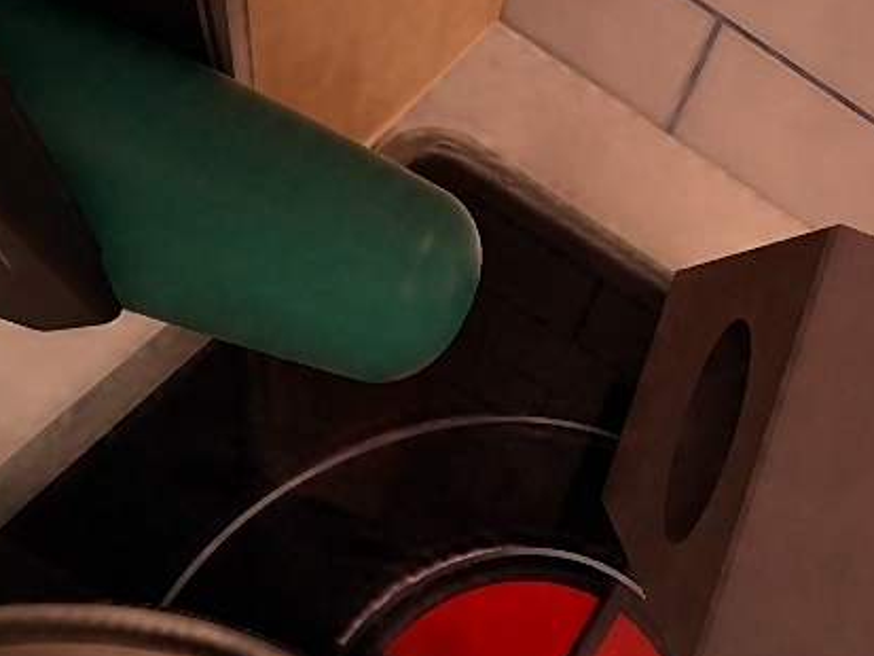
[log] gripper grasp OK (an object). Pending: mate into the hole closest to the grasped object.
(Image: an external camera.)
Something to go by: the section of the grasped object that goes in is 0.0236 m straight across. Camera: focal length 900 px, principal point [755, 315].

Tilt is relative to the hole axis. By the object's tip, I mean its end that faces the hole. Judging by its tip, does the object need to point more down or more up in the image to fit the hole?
up
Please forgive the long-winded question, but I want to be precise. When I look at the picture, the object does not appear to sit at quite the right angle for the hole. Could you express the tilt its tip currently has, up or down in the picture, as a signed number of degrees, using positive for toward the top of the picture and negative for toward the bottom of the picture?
-3.9°
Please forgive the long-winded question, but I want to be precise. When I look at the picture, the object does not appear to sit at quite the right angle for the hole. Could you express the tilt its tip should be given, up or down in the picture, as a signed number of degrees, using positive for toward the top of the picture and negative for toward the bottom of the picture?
+3.9°
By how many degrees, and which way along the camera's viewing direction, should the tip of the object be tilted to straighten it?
6.7° toward the camera
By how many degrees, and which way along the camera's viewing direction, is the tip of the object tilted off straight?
6.7° away from the camera
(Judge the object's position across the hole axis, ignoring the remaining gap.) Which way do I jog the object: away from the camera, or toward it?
toward
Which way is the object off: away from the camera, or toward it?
away
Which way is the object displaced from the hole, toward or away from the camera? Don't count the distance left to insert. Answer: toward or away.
away
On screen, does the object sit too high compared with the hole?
Yes
